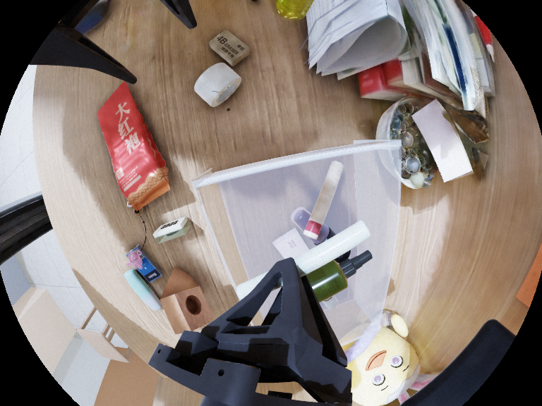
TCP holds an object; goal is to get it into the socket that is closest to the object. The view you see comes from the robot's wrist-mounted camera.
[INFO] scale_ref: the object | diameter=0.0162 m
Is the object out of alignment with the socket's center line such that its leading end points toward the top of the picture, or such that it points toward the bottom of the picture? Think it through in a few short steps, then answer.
Leading end at [242, 293]
50 mm back along its center line: [294, 269]
If it were straight, that would be at [295, 272]
The difference has a component of 3.3 px toward the top of the picture
At about 1.31 px/mm, that's 3.3 / 1.31 = 2.5 mm
Its rear end leans asin(2.5 / 50) = 3° that way, so its leading end points toward the bottom of the picture
=> Down
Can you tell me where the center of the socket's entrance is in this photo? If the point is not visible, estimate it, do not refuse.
[193, 304]
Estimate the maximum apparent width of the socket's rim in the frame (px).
21 px
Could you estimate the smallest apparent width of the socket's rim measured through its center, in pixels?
15 px
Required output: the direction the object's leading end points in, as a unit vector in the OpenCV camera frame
[-0.83, 0.52, 0.21]
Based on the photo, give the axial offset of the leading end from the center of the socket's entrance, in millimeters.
62.6 mm
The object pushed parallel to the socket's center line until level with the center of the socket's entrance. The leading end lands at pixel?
[195, 308]
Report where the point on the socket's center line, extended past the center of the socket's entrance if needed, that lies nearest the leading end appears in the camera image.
[240, 289]
